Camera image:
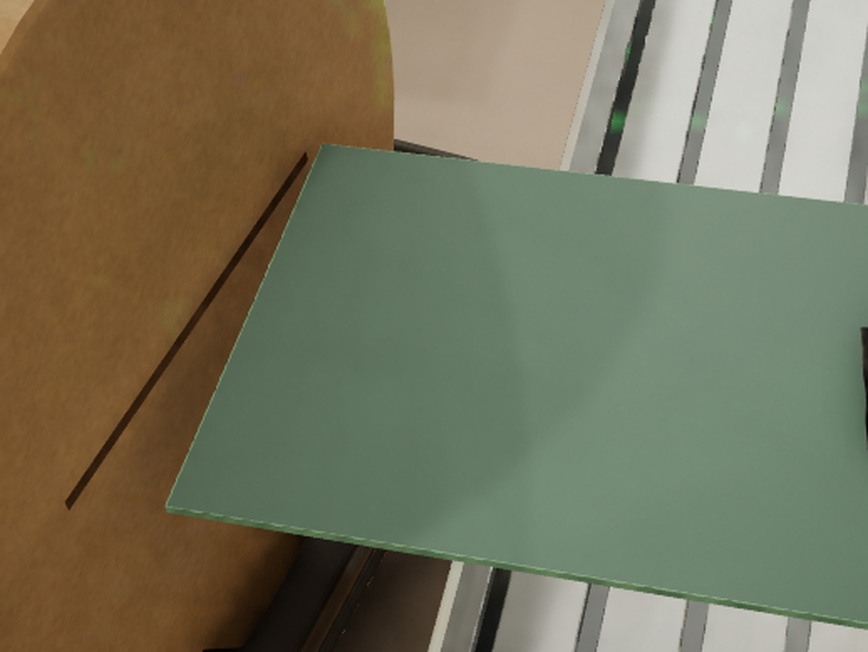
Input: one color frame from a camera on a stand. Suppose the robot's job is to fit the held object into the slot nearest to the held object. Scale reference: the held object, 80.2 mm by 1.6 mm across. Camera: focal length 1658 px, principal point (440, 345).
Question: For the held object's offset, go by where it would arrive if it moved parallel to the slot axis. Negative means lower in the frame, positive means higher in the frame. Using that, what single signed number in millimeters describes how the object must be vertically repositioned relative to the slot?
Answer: -3.6 mm
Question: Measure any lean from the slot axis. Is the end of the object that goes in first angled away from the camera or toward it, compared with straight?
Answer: toward
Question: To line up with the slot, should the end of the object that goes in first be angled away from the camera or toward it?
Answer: away
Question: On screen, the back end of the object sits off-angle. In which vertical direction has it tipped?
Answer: Up
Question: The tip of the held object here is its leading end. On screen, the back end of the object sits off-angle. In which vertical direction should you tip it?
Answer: Down
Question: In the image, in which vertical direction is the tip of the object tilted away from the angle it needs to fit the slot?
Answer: Down
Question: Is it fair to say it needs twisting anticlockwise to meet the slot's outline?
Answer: Yes
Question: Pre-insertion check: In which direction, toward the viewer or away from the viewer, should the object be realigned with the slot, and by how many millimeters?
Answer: Away from the viewer, 4.6 mm
